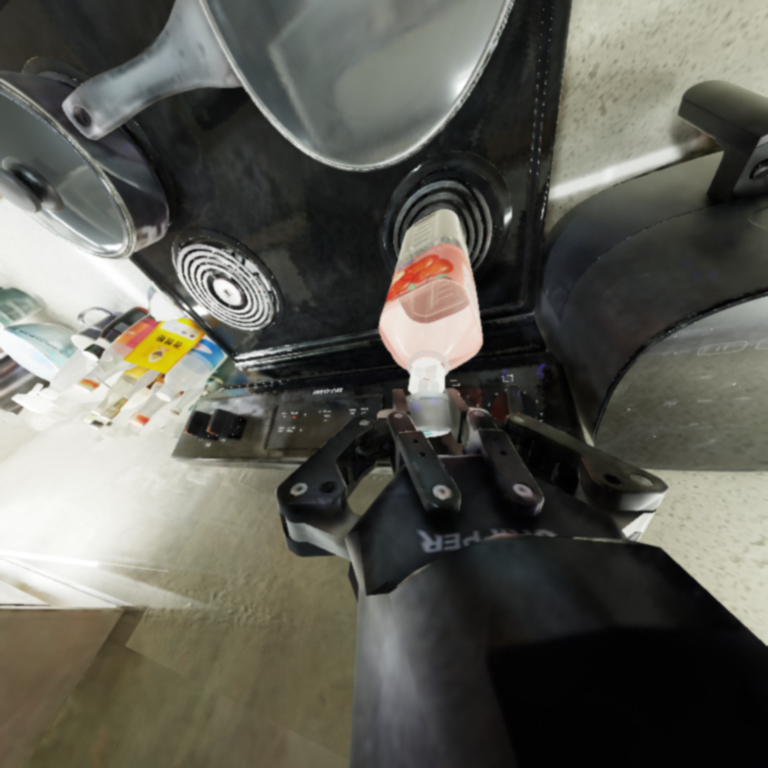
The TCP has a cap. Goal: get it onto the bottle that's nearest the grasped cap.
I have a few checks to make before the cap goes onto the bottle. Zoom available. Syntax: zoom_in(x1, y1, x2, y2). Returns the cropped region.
zoom_in(350, 350, 450, 450)
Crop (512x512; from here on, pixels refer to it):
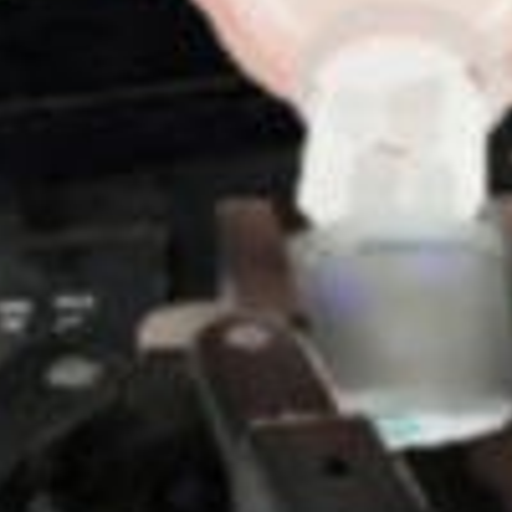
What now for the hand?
Swing the cap's rear end 9 degrees to the left and 16 degrees nearer to the camera, pivoting on its leading end. Then guide it straight on.
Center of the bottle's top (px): [388, 201]
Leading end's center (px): [383, 254]
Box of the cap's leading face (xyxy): [268, 208, 501, 294]
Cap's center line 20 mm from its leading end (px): [399, 398]
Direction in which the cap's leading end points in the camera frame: [-0.03, -0.90, 0.43]
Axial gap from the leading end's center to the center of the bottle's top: 9 mm
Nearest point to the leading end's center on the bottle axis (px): [385, 254]
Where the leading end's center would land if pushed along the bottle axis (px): [387, 202]
